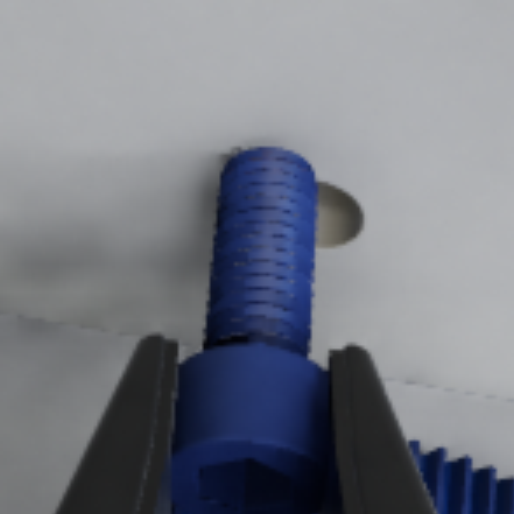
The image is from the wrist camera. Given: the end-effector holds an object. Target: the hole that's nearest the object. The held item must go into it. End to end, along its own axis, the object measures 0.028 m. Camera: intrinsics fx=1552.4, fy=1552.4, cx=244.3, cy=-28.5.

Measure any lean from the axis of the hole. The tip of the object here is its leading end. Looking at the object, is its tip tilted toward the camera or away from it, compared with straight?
toward
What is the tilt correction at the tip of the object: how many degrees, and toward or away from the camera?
2° away from the camera
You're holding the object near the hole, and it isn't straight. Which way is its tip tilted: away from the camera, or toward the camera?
toward
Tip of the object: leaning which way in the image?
Left
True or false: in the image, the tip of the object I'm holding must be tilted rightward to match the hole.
True
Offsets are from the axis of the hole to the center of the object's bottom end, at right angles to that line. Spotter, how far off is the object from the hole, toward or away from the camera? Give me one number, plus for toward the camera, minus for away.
+5.2 mm
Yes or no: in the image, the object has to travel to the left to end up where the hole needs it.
No
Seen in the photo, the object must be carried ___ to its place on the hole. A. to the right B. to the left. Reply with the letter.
A
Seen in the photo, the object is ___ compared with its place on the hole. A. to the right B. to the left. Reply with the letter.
B
